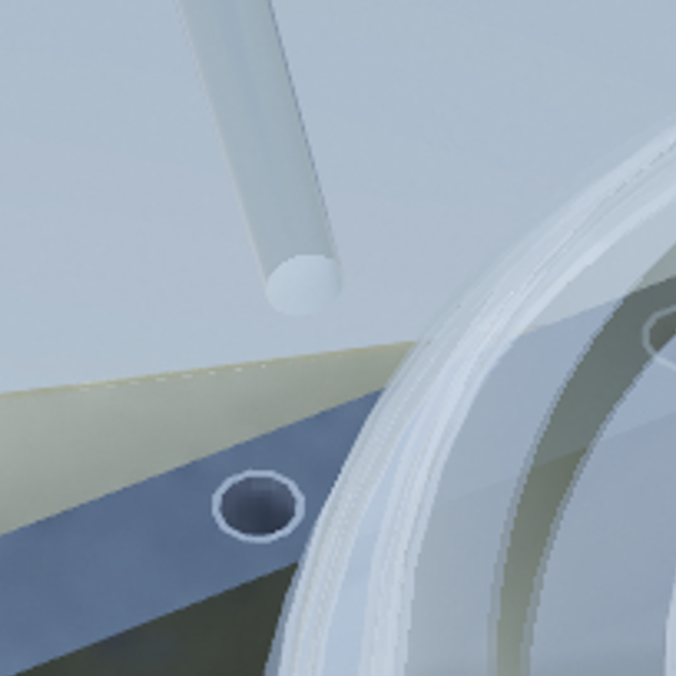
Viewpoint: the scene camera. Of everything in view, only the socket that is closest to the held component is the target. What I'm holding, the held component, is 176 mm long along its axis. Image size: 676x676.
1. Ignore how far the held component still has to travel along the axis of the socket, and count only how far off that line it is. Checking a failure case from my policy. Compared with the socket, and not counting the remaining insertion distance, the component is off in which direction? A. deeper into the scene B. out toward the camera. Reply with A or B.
B
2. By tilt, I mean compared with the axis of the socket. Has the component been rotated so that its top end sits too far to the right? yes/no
no
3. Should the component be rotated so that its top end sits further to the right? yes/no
yes
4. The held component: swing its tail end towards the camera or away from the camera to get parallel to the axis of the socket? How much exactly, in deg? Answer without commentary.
Away, 5 deg
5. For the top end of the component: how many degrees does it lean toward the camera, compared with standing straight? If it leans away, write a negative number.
+5°
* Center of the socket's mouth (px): (258, 505)
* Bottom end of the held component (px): (304, 284)
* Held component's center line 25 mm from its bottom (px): (238, 54)
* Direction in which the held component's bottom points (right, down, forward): [0.23, 0.53, 0.82]
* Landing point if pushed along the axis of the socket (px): (299, 545)
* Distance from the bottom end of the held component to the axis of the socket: 6 mm
